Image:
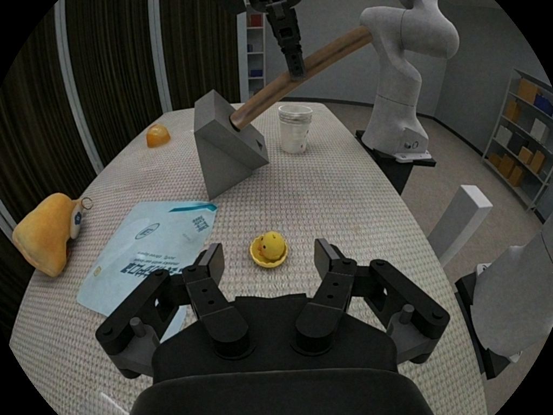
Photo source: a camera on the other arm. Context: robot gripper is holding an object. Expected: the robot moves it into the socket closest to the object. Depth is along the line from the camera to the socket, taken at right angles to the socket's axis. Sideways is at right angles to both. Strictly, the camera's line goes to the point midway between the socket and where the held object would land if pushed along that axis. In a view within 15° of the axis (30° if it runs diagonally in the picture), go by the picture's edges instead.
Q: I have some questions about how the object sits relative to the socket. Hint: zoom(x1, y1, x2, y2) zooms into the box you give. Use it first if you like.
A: zoom(220, 70, 320, 170)
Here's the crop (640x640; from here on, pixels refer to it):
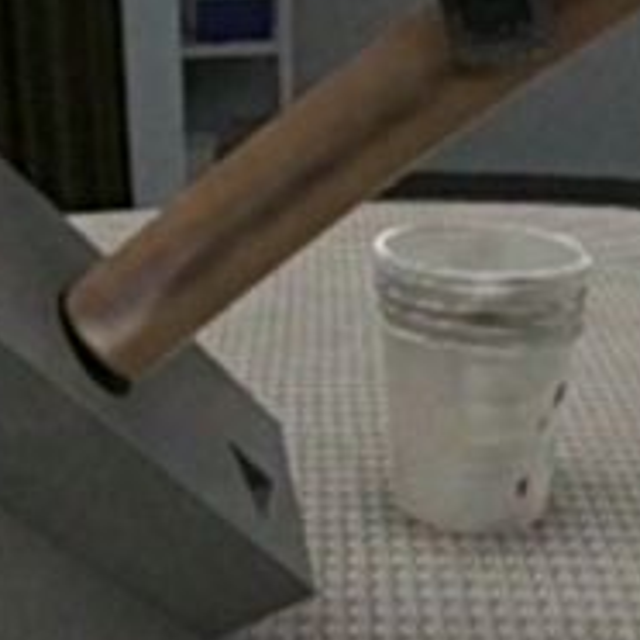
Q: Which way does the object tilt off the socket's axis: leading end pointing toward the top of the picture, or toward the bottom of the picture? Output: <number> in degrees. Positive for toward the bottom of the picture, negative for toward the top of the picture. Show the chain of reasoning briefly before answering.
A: Leading end at [104, 336]
50 mm back along its center line: [259, 207]
If it were straight, that would be at [281, 240]
The difference has a component of 38.9 px toward the top of the picture
At about 4.2 px/mm, that's 38.9 / 4.2 = 9.3 mm
Its back end leans asin(9.3 / 50) = 11° that way, so its leading end points toward the bottom of the picture
Answer: 11
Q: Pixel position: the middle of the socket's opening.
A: [95, 342]
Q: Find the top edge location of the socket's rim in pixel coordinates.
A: [64, 288]
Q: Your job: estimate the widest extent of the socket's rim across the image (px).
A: 124 px
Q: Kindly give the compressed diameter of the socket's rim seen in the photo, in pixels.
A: 48 px
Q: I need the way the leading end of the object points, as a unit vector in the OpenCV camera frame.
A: [-0.78, 0.45, 0.43]
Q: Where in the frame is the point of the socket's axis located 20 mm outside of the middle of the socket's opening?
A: [163, 304]
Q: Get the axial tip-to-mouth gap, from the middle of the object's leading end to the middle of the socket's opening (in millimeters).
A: 2.9 mm
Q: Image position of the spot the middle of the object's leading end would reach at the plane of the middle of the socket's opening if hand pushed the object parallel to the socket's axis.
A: [94, 342]
